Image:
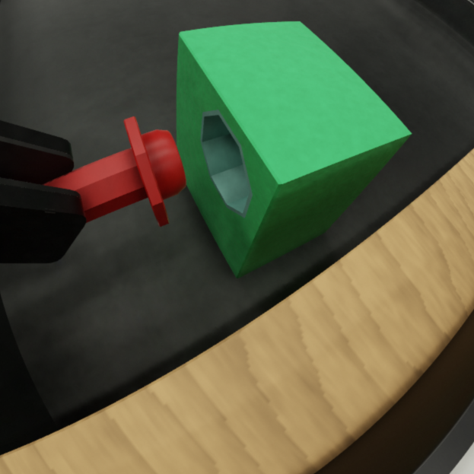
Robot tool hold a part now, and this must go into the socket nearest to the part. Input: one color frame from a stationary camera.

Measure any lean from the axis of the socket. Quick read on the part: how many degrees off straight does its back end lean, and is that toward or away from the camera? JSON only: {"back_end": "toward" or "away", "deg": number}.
{"back_end": "away", "deg": 4}

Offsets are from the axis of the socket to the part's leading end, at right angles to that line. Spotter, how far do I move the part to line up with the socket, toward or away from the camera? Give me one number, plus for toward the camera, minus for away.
-6.6 mm

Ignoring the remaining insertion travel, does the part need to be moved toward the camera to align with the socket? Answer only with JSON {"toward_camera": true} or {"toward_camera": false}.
{"toward_camera": false}

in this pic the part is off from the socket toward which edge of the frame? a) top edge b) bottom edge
a
